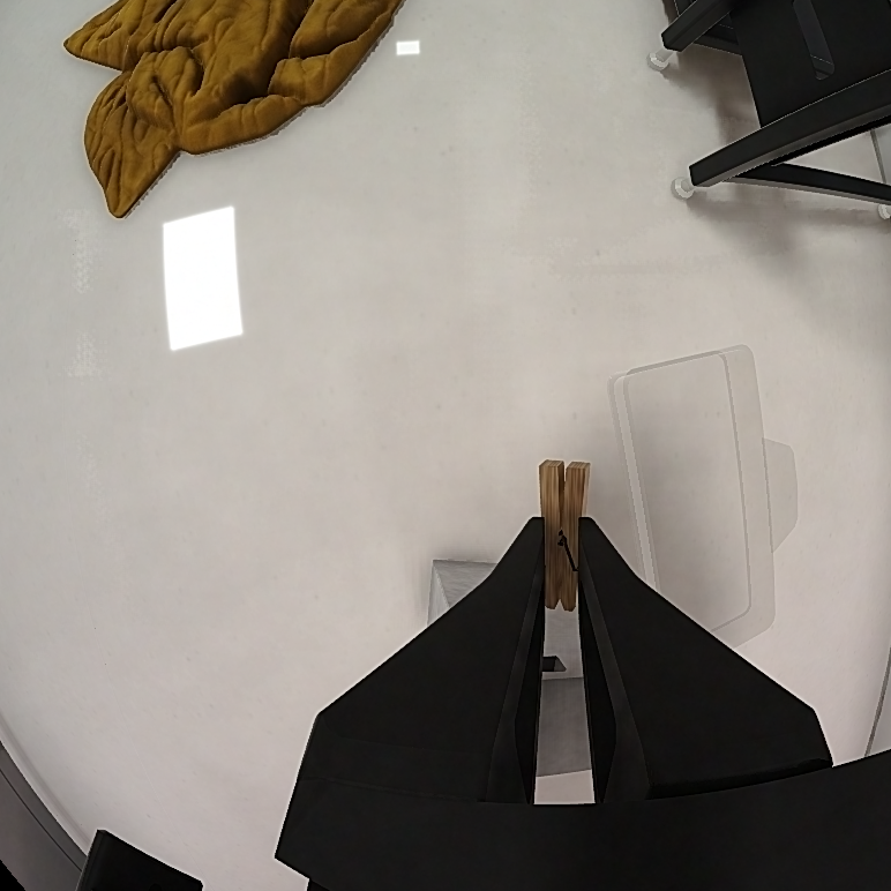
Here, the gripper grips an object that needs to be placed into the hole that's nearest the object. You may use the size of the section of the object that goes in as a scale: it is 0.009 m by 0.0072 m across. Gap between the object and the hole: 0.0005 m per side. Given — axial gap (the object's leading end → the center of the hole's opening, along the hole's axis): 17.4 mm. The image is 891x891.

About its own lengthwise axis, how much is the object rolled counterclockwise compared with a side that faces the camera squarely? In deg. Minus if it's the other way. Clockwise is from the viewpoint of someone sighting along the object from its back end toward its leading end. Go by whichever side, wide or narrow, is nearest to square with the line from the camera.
-12
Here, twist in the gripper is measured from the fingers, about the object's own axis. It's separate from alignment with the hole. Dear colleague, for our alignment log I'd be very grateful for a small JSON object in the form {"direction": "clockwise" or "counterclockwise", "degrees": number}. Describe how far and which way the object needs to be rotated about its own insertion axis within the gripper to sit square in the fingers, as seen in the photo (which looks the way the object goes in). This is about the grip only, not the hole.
{"direction": "counterclockwise", "degrees": 13}
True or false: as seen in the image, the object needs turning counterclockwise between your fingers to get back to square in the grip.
True
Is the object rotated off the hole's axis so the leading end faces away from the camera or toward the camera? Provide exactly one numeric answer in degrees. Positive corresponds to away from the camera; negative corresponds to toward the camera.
7
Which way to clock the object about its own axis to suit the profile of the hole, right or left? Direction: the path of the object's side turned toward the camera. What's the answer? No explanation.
right
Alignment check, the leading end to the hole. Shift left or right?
left
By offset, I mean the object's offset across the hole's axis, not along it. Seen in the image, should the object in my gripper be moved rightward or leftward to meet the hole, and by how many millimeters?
Leftward, 1.9 mm
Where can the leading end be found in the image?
[562, 604]
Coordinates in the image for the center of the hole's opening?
[544, 664]
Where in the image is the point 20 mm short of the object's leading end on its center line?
[563, 531]
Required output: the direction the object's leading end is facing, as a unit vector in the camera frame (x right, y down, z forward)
[-0.02, 0.99, 0.14]
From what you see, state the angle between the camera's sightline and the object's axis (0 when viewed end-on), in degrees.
60
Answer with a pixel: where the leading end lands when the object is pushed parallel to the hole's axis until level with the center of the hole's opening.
[552, 662]
